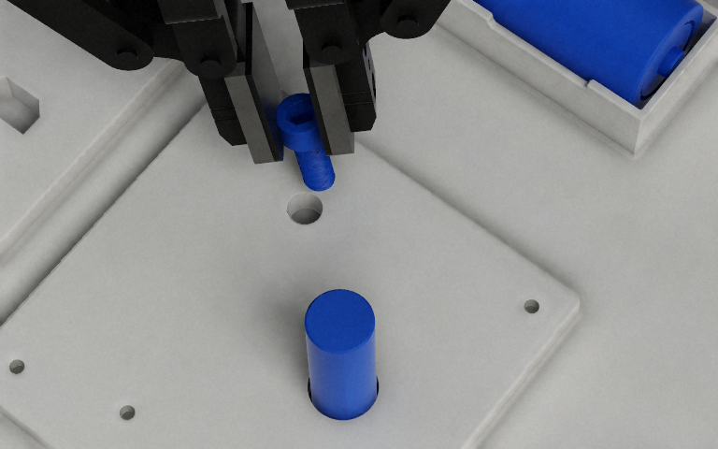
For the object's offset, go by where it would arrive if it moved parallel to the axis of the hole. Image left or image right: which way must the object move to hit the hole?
Image left
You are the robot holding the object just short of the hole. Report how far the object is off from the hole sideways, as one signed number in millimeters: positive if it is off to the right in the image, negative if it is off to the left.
+4.3 mm
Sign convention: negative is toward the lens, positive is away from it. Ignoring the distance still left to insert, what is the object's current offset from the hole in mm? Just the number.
6.7
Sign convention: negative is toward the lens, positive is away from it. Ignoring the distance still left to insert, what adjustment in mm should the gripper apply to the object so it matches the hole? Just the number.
-6.7
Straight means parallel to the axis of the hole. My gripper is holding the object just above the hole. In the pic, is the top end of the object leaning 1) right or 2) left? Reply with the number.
2
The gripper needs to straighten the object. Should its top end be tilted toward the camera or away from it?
toward
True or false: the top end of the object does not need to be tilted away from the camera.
True
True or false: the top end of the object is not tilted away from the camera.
False
